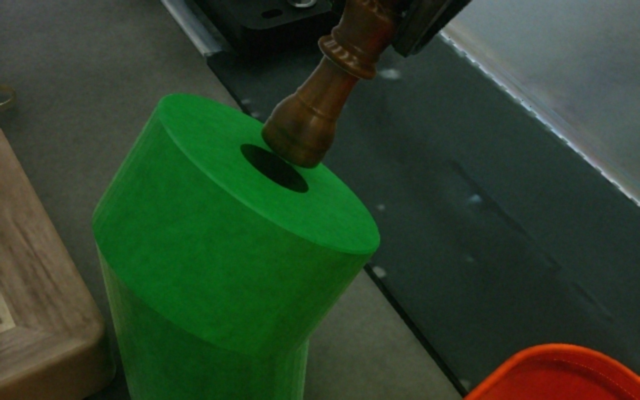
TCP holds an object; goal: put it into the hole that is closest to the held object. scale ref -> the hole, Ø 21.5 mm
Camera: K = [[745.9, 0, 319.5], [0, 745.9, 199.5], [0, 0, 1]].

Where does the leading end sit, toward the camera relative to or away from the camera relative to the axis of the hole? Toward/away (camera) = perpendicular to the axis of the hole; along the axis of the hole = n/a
Away
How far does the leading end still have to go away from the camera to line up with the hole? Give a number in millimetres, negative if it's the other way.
-5.4
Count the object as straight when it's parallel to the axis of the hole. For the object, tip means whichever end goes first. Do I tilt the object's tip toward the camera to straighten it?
Yes.
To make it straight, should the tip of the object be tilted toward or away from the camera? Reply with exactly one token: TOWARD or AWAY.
TOWARD
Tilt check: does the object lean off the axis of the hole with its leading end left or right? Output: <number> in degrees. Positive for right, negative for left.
+1
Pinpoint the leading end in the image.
(289, 148)
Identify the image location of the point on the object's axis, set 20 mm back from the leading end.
(328, 88)
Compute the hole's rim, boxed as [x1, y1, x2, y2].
[240, 143, 308, 193]
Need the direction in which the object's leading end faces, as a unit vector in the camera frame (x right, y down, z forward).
[-0.52, 0.76, 0.39]
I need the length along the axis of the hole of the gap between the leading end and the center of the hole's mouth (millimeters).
5.1
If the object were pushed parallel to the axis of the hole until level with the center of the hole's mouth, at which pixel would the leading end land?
(278, 163)
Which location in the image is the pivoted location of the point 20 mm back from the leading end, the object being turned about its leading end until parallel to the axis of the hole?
(330, 87)
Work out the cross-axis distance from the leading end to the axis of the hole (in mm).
5.4
